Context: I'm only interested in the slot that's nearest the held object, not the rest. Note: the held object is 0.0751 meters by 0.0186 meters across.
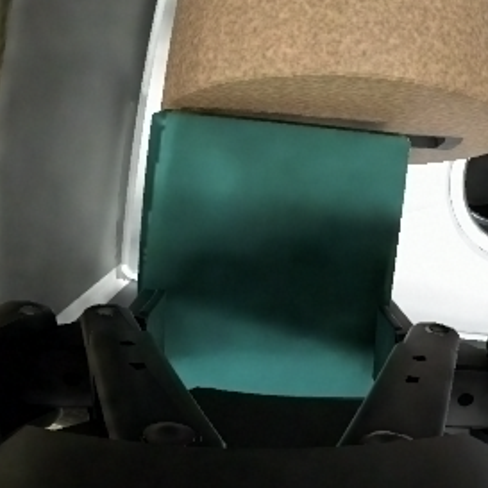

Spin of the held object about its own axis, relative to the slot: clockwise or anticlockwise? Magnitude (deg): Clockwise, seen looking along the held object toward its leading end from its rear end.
clockwise, 1°
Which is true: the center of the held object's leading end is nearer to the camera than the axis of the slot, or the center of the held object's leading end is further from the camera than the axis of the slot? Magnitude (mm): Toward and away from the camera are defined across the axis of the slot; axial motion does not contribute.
Can't tell exactly from this view: probably between 32 mm nearer and 20 mm nearer. A closer look or another angle would help.
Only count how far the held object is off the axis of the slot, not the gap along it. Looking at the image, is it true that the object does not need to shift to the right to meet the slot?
No
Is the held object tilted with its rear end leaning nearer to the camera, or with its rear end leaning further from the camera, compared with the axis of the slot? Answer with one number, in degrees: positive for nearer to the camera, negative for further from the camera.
-9
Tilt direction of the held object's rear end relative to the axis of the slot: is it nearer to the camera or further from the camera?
further
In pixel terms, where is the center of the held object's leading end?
[283, 120]
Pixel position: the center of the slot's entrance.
[339, 136]
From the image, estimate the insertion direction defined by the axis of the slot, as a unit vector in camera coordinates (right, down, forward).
[0.06, -0.98, 0.16]
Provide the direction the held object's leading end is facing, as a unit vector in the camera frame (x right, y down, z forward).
[0.10, -0.99, 0.01]
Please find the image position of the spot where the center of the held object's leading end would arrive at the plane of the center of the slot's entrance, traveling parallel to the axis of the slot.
[284, 111]
